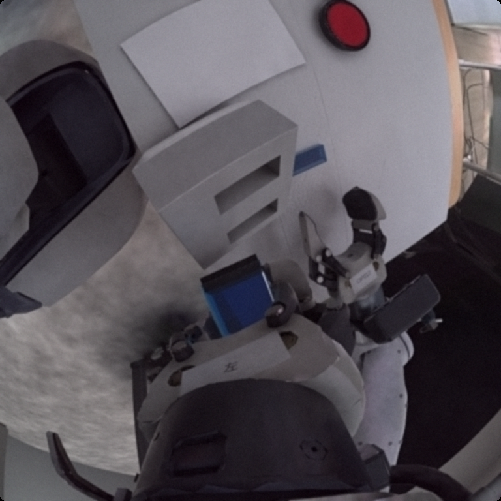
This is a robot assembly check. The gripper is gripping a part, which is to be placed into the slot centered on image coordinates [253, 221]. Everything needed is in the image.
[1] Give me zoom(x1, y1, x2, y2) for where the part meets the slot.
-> zoom(80, 170, 300, 390)
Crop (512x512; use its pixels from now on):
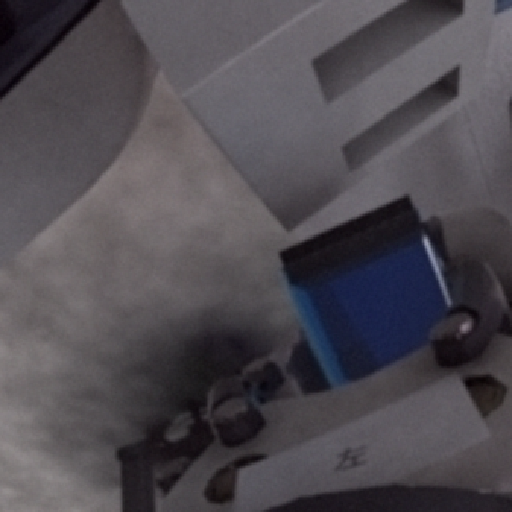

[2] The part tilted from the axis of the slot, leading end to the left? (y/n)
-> no

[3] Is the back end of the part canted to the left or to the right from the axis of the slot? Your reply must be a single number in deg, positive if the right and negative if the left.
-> -15

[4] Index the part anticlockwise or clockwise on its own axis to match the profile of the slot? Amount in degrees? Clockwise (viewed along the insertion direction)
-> 6 deg clockwise

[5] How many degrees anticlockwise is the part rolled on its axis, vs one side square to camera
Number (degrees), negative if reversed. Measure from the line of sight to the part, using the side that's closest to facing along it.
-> 7

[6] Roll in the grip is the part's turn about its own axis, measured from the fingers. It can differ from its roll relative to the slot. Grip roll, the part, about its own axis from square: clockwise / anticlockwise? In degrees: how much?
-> 1 deg clockwise

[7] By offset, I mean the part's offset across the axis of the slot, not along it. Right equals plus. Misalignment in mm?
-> -38.6 mm
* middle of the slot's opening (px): (404, 119)
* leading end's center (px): (347, 227)
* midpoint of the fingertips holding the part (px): (386, 318)
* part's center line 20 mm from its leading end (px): (369, 282)
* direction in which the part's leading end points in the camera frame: [-0.39, -0.87, 0.32]
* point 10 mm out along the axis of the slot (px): (422, 139)
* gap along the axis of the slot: 1.76 cm
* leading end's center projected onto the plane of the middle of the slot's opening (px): (317, 189)
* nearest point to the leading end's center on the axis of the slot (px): (436, 155)
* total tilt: 15 deg
